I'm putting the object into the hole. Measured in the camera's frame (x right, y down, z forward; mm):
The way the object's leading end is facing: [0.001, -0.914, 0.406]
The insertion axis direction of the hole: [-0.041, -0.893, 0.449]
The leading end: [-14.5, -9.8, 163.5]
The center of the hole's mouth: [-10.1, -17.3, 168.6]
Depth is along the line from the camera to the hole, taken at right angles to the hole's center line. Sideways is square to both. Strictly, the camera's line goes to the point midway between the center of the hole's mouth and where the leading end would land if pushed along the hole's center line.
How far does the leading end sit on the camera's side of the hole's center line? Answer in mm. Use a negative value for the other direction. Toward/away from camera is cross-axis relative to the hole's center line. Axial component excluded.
0.9
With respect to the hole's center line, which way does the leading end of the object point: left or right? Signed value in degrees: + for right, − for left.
2
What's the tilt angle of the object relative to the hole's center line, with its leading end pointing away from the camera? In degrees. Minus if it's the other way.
-3
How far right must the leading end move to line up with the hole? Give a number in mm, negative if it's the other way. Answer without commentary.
4.9
